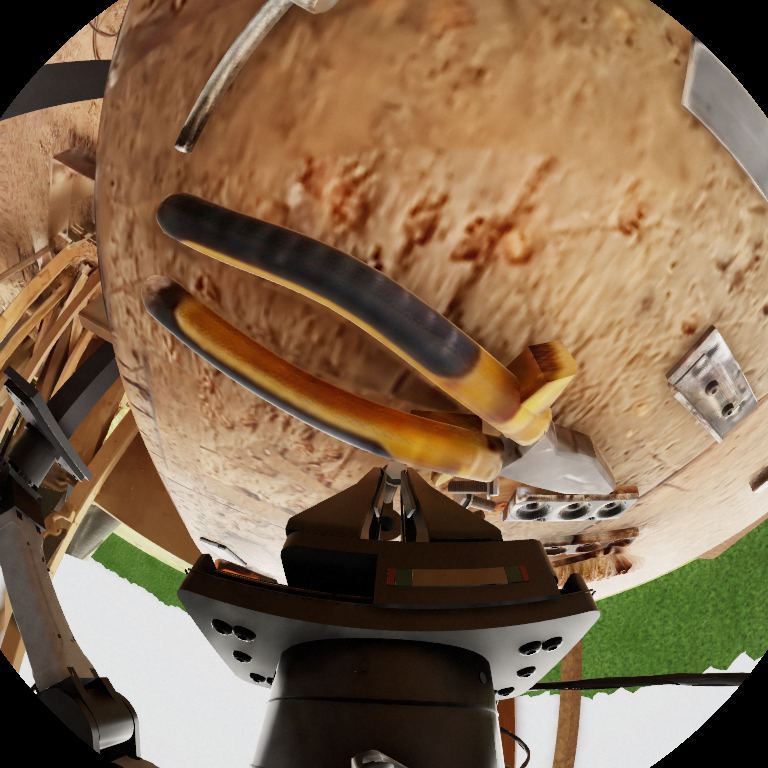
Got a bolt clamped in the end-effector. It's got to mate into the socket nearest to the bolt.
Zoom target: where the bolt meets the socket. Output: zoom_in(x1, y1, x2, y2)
zoom_in(330, 450, 430, 550)
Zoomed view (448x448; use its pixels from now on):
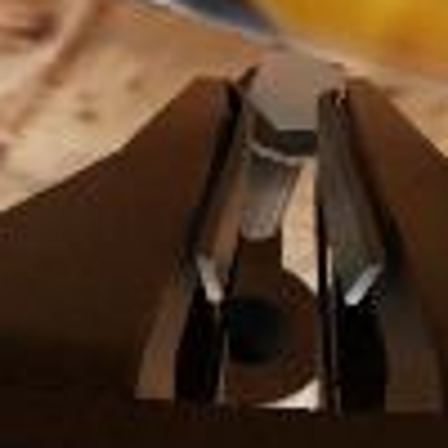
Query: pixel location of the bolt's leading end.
(252, 218)
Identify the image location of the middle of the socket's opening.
(249, 330)
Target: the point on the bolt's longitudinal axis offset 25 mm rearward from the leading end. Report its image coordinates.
(298, 89)
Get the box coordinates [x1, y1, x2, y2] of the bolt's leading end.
[224, 194, 280, 241]
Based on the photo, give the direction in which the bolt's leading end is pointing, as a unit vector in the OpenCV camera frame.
[-0.19, 0.80, 0.57]
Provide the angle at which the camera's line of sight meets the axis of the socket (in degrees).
23°
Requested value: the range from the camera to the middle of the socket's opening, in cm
17.1 cm
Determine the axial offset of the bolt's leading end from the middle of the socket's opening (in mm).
3 mm
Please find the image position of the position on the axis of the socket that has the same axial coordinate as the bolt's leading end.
(253, 319)
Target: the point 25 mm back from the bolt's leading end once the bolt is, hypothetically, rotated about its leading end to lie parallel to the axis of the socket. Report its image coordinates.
(287, 113)
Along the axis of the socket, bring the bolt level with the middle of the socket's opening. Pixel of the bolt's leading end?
(248, 229)
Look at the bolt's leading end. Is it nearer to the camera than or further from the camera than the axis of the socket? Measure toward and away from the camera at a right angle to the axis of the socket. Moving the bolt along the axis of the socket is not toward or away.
Further
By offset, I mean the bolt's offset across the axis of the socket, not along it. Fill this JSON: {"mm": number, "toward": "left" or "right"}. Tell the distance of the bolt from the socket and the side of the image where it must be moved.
{"mm": 4, "toward": "right"}
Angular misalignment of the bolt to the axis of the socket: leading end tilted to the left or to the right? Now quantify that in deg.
0°
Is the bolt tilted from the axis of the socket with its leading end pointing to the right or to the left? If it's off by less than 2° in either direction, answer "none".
none
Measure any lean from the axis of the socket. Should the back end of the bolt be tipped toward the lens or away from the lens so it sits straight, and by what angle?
Toward the lens, 8°
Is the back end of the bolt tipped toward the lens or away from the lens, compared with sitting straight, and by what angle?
Away from the lens, 8°
